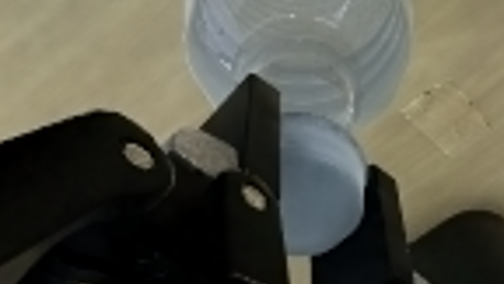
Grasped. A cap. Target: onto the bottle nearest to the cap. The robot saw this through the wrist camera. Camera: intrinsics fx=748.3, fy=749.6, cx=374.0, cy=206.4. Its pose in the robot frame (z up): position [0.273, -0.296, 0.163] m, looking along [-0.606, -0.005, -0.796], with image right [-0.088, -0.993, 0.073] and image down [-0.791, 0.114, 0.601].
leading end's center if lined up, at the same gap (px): [297, 169]
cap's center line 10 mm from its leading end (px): [295, 202]
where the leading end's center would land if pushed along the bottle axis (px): [298, 108]

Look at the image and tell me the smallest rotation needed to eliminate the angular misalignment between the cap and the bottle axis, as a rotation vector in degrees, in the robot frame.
[2, 3, 0]
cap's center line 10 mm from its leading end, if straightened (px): [297, 199]
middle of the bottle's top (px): [298, 107]
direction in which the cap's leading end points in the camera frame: [-0.03, -0.65, 0.76]

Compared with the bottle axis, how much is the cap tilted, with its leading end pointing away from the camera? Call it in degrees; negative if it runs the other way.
-3.7
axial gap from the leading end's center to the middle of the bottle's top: 26.0 mm
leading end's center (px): [297, 171]
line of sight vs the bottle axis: 29.4°
